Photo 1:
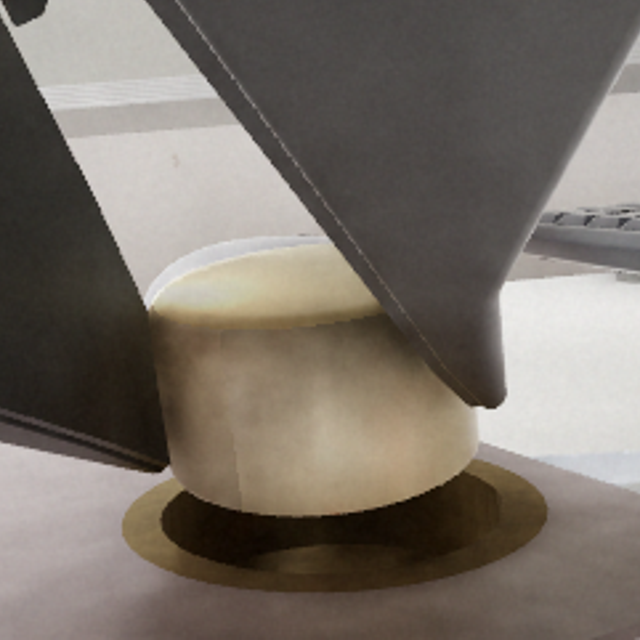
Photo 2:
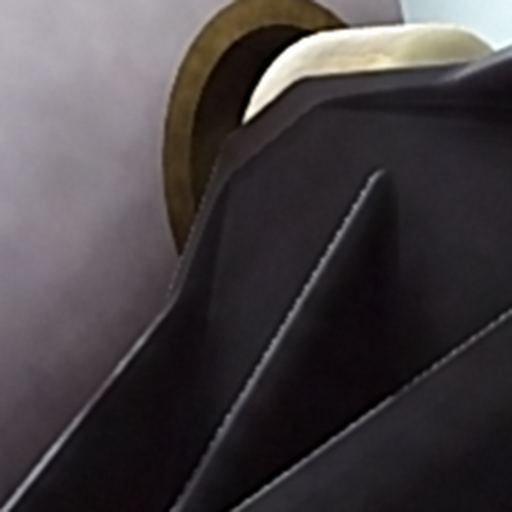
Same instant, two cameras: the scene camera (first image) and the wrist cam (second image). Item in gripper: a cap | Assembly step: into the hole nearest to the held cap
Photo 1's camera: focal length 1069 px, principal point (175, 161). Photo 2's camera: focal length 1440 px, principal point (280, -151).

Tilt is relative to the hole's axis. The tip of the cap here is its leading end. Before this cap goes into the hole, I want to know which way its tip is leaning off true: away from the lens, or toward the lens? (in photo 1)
Away from the lens
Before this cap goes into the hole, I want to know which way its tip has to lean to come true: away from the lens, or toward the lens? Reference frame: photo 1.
Toward the lens
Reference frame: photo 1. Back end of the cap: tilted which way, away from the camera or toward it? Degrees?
Toward the camera, 7.2°
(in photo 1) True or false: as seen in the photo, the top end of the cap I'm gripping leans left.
True
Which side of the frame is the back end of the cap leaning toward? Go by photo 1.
Left
